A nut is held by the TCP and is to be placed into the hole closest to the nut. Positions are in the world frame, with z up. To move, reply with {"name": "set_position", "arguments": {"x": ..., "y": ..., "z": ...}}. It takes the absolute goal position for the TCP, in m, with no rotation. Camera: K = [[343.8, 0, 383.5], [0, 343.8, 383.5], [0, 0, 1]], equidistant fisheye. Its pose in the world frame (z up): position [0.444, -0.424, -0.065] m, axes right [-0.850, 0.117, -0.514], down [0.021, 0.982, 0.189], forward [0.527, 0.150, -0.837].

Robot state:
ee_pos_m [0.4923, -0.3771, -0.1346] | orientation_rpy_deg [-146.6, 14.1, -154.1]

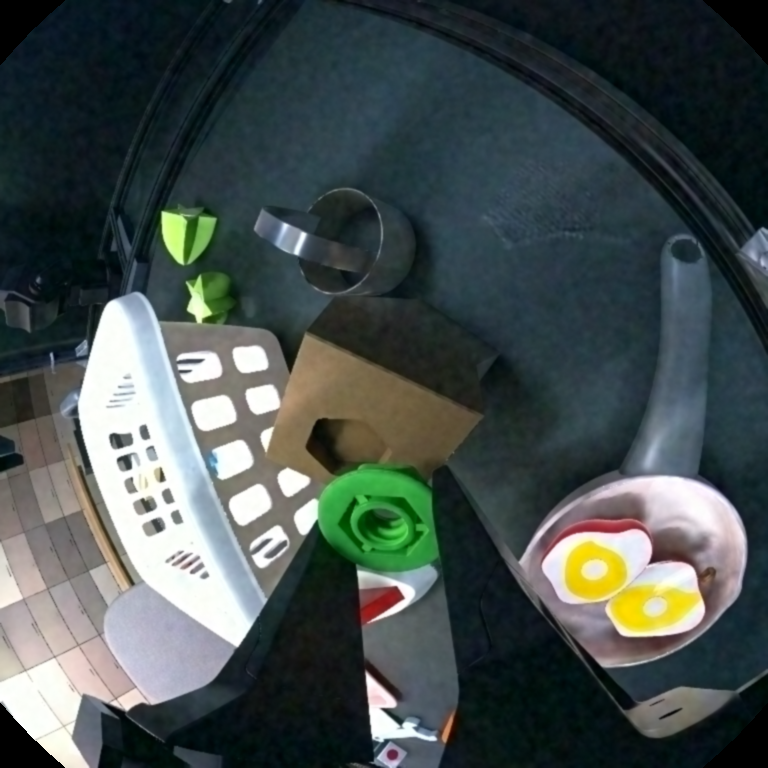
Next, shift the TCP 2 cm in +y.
{"name": "set_position", "arguments": {"x": 0.4923, "y": -0.3571, "z": -0.1346}}
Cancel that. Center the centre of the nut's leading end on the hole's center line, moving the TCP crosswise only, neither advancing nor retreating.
{"name": "set_position", "arguments": {"x": 0.5065, "y": -0.3806, "z": -0.1280}}
